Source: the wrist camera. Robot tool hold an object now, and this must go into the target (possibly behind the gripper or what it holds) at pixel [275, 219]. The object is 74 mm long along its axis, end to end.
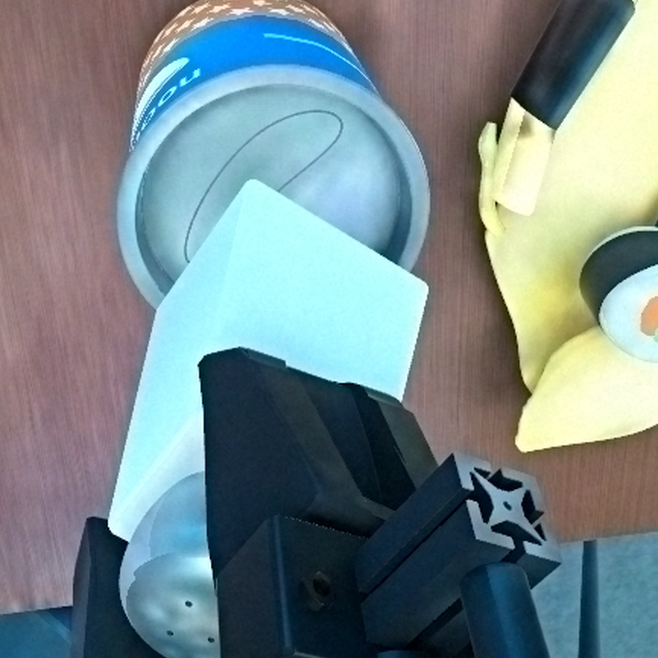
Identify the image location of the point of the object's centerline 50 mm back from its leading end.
(241, 499)
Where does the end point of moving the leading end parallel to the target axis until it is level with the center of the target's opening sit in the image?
(266, 203)
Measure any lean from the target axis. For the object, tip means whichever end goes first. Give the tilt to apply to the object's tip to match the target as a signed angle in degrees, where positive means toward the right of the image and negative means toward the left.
-15.5°
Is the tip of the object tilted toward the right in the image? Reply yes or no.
yes
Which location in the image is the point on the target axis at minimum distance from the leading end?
(300, 315)
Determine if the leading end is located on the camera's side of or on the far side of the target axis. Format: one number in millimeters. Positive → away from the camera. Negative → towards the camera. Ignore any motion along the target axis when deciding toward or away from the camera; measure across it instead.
-4
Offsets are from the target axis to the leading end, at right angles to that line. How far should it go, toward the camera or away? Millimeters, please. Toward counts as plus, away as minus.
-4 mm
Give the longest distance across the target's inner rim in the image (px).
277 px
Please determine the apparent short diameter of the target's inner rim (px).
250 px
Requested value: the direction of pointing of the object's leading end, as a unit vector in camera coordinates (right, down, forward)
[0.14, -0.56, 0.81]
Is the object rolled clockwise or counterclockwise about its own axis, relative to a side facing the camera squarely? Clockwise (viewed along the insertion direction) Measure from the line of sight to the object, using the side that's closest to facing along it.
clockwise
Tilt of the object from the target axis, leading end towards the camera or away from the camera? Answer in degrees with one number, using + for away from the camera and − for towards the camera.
-2.8
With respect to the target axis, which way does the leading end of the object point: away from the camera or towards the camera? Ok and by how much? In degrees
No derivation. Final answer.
towards, 2.8 degrees
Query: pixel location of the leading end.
(289, 296)
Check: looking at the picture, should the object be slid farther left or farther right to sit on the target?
Farther right
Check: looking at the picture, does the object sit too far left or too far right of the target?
Too far left
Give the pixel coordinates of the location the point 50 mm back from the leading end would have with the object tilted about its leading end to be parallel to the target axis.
(333, 471)
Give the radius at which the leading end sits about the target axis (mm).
4 mm
